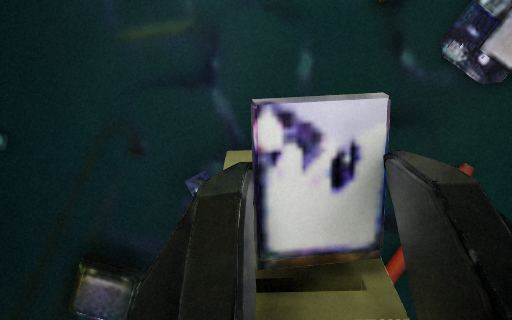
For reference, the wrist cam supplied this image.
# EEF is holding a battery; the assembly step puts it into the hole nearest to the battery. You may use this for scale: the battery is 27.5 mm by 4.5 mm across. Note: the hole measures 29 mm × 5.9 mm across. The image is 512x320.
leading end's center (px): (318, 260)
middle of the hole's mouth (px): (300, 284)
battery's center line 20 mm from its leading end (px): (319, 174)
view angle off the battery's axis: 61.4°
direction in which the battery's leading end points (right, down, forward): [0.02, 0.95, 0.30]
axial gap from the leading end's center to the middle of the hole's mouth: 7 mm
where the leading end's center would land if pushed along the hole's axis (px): (318, 286)
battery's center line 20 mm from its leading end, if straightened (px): (319, 174)
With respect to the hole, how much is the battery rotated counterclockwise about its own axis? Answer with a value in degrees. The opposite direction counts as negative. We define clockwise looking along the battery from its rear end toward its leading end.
8.6
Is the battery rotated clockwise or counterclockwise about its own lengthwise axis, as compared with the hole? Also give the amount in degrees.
8.6° counterclockwise
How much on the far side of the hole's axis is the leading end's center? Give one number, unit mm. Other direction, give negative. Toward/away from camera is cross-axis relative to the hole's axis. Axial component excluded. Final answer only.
-1
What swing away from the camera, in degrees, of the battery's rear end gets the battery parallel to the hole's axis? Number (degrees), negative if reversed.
-0.4
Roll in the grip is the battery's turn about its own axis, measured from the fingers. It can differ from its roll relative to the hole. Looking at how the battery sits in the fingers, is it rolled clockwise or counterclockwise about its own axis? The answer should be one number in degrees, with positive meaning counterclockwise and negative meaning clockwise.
9.5
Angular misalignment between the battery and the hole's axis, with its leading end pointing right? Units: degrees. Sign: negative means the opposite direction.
-0.1
